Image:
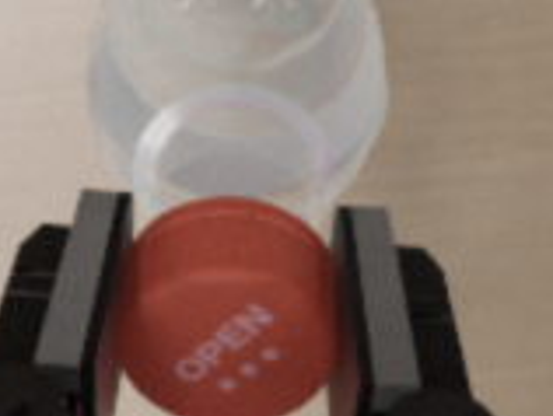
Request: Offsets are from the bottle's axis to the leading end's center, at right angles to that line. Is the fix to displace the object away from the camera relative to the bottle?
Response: No
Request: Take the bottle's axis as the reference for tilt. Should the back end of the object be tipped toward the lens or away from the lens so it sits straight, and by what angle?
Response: Toward the lens, 6°
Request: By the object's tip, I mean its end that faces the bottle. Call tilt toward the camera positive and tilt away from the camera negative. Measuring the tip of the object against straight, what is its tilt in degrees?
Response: +6°
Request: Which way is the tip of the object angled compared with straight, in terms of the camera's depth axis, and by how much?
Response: Toward the camera, 6°
